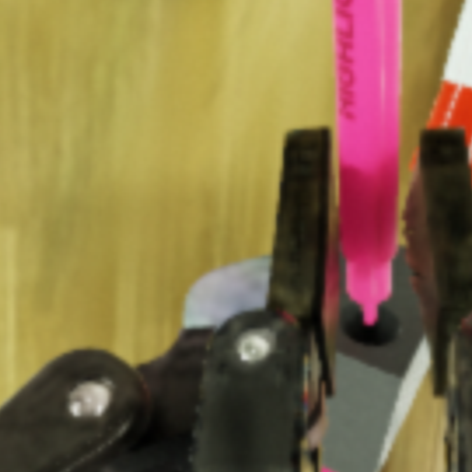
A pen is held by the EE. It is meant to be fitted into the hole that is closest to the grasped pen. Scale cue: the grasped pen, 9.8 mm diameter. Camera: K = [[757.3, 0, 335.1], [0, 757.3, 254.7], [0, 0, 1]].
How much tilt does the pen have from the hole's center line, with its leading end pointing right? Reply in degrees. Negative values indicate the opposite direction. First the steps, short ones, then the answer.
Leading end at (369, 322)
50 mm back along its center line: (366, 98)
If it were straight, that would be at (426, 83)
The difference has a component of 54.0 px left
At about 6.65 px/mm, that's 54.0 / 6.65 = 8.1 mm
Its tail end leans asin(8.1 / 50) = 9° that way, so its leading end points right
Final answer: 9
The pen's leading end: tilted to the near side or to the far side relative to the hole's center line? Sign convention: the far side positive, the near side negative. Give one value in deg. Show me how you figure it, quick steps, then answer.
If it were straight, the pen would be seen about 49° from end-on
It's seen about 41° from end-on
Its tail end leans 49 - 41 = 8° to the near side, so its leading end points to the far side
Final answer: 8
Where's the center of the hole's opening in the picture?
(369, 323)
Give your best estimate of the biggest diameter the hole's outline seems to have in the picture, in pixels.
64 px
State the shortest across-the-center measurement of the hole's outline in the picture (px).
42 px
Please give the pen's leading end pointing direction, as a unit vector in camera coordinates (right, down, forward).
[0.04, 0.72, 0.69]
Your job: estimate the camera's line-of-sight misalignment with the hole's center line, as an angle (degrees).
49°
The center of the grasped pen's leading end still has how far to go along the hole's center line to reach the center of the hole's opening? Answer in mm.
2.3 mm
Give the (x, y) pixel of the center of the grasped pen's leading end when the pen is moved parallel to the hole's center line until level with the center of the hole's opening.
(367, 331)
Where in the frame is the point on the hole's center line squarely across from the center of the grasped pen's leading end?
(371, 314)
